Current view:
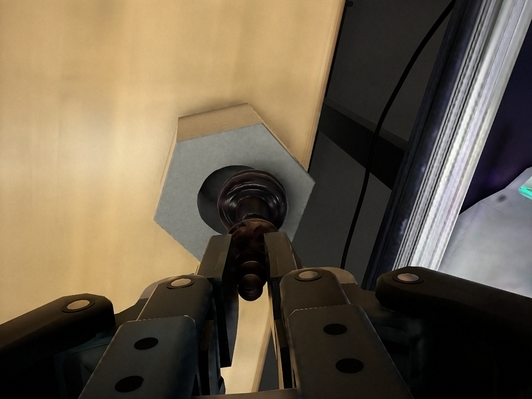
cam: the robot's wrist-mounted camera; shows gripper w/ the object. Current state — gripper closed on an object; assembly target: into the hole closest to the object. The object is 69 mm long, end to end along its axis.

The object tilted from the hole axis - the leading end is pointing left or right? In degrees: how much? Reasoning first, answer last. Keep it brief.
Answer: Leading end at (252, 200)
50 mm back along its center line: (251, 260)
If it were straight, that would be at (273, 256)
The difference has a component of 21.8 px left
At about 3.22 px/mm, that's 21.8 / 3.22 = 6.8 mm
Its rear end leans asin(6.8 / 50) = 8° that way, so its leading end points right
Answer: 8° right

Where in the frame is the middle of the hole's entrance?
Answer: (235, 201)

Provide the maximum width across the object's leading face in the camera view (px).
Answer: 69

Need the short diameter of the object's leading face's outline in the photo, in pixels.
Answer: 63

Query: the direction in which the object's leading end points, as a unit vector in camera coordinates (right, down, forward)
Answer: [-0.02, -0.37, 0.93]

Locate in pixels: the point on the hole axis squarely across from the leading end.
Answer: (236, 204)

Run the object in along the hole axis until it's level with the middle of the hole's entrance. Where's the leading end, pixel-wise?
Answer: (251, 197)
